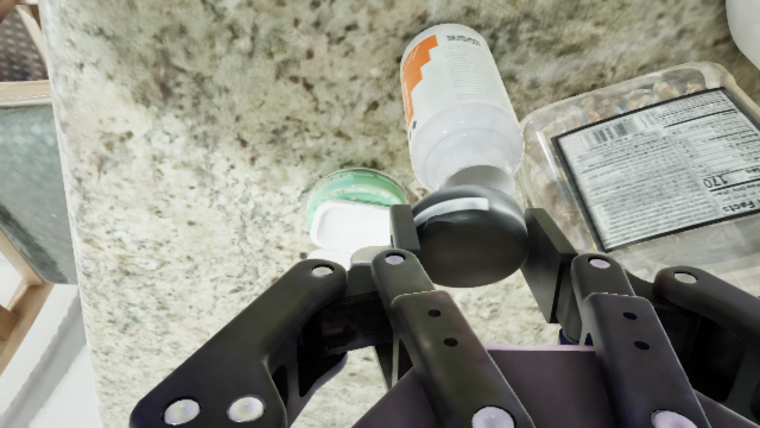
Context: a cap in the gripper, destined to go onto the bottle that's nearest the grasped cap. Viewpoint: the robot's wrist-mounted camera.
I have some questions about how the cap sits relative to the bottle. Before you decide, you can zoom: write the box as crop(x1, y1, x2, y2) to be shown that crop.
crop(330, 100, 590, 360)
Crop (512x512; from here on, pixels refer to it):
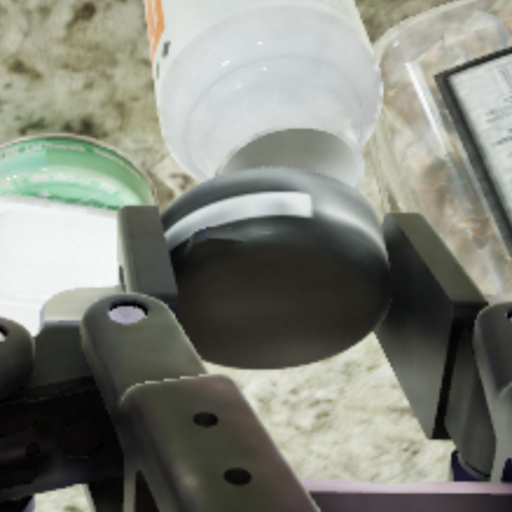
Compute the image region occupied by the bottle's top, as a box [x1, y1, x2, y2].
[212, 123, 364, 234]
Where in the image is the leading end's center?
(262, 243)
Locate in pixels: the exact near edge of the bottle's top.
(276, 125)
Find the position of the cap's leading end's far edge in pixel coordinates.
(280, 307)
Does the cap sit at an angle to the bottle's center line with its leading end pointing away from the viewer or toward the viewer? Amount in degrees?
toward, 3 deg
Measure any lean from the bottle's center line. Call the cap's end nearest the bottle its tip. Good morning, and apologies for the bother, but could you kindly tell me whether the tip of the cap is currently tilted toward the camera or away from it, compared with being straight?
Toward
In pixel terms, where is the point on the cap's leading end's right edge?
(380, 225)
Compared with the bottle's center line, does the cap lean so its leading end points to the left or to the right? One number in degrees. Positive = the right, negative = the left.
5
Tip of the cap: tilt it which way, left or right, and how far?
5° to the left
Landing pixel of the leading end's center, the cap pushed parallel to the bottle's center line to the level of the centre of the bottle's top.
(238, 127)
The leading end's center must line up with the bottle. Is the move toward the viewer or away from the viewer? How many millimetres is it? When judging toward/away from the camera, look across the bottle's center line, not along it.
away, 17.8 mm
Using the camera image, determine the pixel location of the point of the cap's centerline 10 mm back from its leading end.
(267, 290)
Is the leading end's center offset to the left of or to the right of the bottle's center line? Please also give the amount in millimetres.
left, 7.2 mm
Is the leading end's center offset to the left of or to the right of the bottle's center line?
left
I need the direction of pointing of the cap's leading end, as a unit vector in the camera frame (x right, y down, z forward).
[0.03, -0.77, 0.64]
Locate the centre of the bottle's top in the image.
(288, 181)
